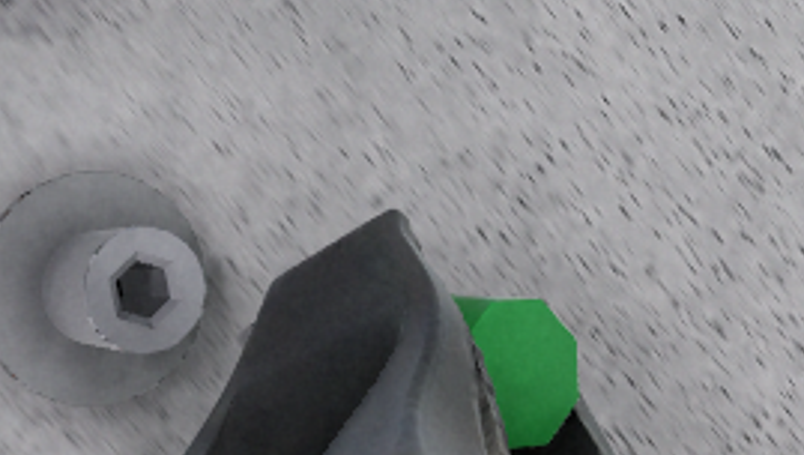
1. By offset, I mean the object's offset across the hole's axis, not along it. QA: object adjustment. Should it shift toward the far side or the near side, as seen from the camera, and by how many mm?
Near side, 9.5 mm

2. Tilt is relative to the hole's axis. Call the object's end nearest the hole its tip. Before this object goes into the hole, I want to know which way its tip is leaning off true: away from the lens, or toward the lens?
Toward the lens

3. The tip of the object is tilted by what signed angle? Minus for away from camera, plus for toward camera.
+4°

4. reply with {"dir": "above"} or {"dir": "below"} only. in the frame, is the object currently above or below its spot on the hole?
{"dir": "below"}

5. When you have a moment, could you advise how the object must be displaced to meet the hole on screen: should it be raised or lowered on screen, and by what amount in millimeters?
Raised, 6.5 mm

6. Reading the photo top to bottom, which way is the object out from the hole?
Toward the bottom
